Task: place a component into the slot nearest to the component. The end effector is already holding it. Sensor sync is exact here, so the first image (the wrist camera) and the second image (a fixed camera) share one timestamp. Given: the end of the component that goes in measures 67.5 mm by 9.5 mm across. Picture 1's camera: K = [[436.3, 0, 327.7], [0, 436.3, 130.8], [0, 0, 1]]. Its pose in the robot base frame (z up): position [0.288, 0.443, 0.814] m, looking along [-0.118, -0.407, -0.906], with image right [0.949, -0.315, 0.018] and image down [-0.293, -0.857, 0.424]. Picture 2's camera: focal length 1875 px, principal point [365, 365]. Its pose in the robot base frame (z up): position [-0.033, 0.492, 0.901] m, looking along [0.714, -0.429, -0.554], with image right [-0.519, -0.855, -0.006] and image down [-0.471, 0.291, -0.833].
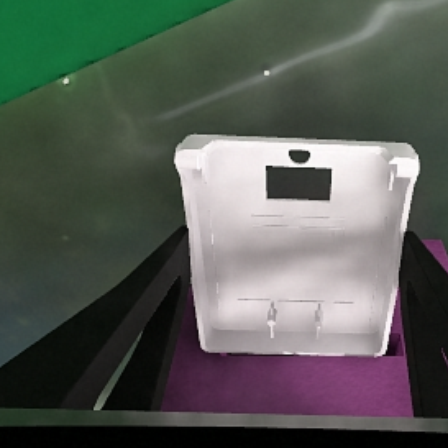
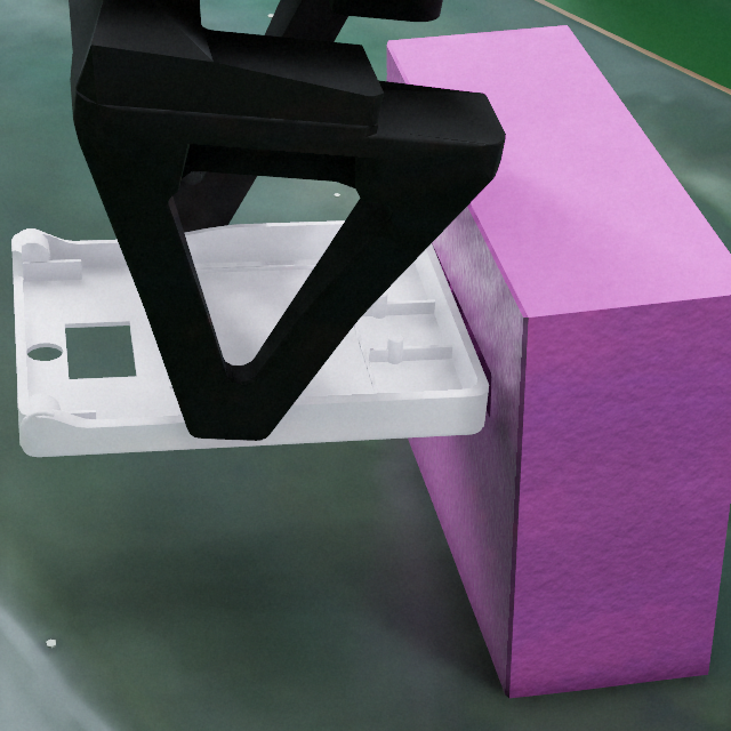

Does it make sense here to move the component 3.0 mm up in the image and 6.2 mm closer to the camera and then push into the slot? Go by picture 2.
No. That move goes the wrong way. Swing the component's back end 4° down in the image, pivoting on its leading end. Shift the component 3.0 mm up in the image and 6.2 mm farther from the camera. Then slide it straight in.
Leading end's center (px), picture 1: [294, 343]
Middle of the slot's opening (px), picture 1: [312, 343]
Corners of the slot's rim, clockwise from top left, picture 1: [225, 331], [400, 333], [404, 356], [219, 355]
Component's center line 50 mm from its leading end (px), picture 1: [296, 244]
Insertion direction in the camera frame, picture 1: [-0.03, 0.91, 0.42]
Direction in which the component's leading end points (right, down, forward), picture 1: [-0.05, 0.87, 0.48]
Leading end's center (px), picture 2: [453, 318]
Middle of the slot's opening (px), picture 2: [449, 304]
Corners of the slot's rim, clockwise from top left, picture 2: [414, 204], [491, 374], [490, 419], [413, 244]
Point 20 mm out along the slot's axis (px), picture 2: [354, 315]
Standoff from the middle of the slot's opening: 0.9 mm
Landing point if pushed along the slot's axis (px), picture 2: [457, 318]
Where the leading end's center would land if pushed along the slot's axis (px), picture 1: [294, 345]
